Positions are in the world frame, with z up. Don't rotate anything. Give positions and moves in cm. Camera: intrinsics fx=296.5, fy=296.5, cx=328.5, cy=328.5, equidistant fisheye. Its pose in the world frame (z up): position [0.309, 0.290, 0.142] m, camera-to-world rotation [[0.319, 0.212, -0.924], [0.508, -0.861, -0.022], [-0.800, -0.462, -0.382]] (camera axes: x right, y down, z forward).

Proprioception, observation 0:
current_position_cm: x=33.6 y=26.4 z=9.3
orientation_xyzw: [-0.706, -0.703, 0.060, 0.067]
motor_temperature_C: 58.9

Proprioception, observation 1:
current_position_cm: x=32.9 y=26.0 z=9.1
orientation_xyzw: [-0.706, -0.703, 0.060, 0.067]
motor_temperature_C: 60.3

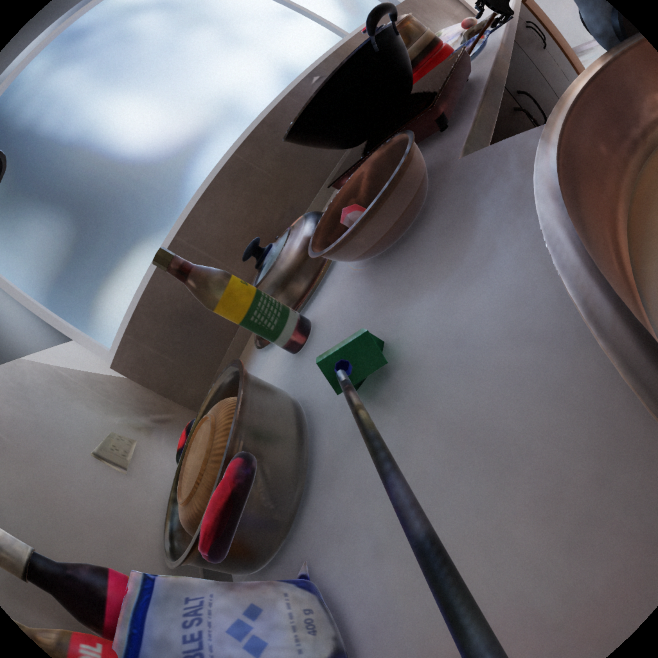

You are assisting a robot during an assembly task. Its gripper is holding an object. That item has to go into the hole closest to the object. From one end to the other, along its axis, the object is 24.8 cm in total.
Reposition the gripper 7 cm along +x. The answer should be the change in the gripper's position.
x=7.0 y=0.0 z=0.0
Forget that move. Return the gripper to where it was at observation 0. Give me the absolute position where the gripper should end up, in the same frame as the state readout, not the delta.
x=33.6 y=26.4 z=9.3
